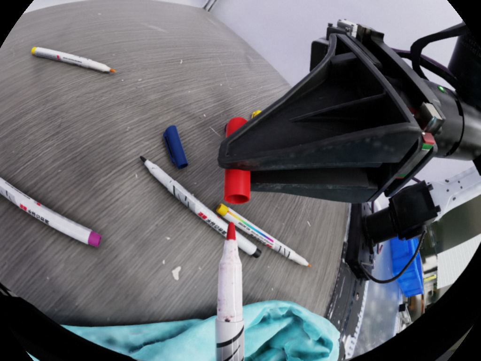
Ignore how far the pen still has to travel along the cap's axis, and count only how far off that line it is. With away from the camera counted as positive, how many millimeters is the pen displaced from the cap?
-2.2 mm

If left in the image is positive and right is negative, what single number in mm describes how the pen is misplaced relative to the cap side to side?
+1.9 mm
